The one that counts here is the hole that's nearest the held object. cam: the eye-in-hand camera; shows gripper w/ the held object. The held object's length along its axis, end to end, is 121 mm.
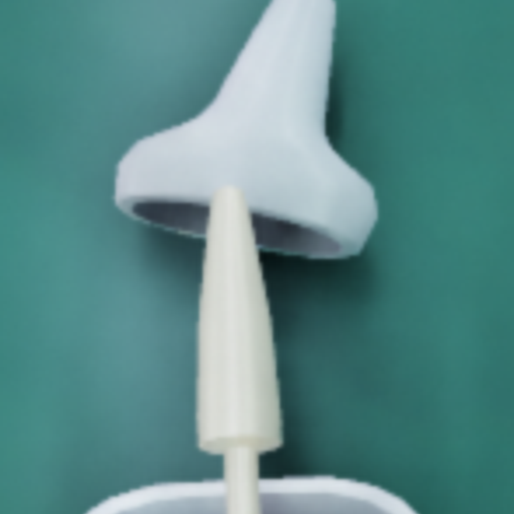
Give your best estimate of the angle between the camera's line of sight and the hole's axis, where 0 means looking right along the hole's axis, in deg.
68.0

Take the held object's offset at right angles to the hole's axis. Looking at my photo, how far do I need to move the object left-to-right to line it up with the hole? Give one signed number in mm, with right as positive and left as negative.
+2 mm

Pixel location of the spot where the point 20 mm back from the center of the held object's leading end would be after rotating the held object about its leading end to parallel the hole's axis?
(171, 396)

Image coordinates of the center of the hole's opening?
(235, 226)

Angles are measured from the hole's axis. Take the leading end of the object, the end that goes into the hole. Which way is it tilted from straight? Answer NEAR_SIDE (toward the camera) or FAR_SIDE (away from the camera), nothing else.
FAR_SIDE

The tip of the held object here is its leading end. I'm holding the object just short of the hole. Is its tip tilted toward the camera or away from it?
Away from the camera.

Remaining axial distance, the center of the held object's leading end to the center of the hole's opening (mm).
2 mm

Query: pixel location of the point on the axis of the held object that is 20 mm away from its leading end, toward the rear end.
(238, 394)

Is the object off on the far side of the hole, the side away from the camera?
No

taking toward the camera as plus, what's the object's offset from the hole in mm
+14 mm

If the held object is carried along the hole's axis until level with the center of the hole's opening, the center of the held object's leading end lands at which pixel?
(235, 171)

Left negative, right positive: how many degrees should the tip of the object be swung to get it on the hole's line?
15.1°

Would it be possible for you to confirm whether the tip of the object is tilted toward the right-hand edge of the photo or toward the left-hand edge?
It is tilted toward the left-hand edge.

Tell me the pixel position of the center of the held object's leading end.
(228, 194)
